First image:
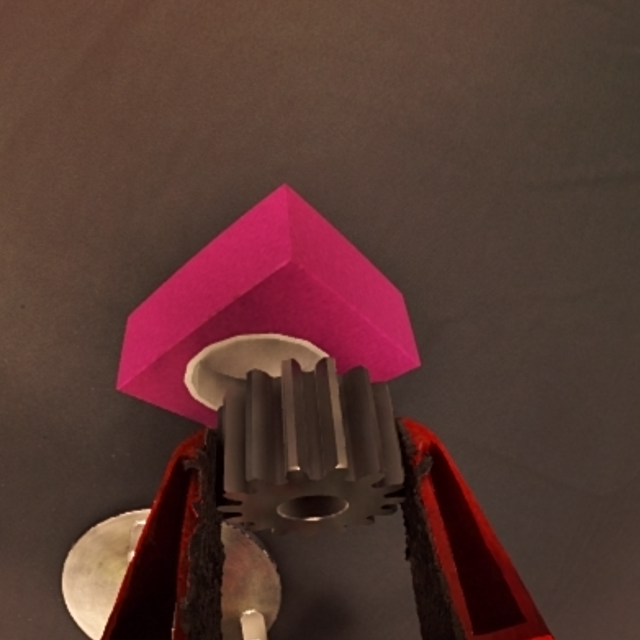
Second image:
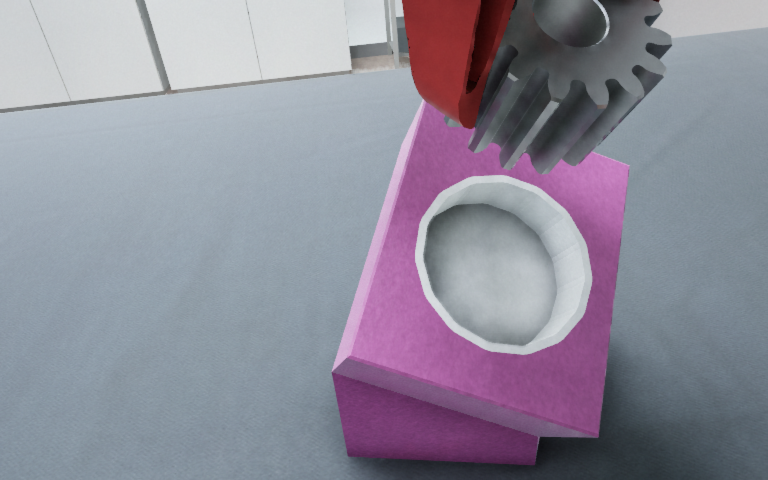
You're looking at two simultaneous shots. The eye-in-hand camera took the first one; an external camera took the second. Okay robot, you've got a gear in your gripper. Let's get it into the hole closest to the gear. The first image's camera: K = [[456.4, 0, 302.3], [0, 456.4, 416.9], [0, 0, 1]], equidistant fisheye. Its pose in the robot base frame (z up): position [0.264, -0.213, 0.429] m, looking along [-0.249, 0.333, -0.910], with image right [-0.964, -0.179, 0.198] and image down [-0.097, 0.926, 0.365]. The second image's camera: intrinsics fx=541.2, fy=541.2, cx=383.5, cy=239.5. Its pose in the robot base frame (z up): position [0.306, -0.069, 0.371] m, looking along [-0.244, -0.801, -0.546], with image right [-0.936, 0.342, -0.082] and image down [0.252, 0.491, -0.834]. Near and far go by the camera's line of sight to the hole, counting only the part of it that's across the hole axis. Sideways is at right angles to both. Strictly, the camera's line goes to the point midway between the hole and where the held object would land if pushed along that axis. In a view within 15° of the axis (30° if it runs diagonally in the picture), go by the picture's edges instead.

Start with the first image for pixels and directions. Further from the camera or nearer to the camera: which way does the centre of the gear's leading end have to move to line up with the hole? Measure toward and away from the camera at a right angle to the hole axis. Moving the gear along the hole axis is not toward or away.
Further

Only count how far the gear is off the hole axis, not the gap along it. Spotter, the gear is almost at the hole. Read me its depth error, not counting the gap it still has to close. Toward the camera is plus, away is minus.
+29.5 mm

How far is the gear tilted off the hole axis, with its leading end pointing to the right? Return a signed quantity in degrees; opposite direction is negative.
+1.0

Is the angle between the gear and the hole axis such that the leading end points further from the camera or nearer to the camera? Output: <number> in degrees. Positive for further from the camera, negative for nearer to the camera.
+3.8

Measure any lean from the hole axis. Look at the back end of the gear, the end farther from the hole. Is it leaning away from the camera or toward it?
Toward it
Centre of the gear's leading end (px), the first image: [305, 410]
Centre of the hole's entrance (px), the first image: [260, 380]
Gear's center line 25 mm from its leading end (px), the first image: [312, 507]
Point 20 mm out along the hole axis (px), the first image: [262, 435]
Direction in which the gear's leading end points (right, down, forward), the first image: [-0.06, -0.85, 0.53]
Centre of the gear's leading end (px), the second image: [520, 96]
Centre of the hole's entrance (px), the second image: [506, 259]
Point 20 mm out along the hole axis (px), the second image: [540, 234]
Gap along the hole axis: 28.4 mm
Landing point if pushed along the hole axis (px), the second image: [477, 153]
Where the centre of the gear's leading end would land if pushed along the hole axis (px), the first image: [297, 321]
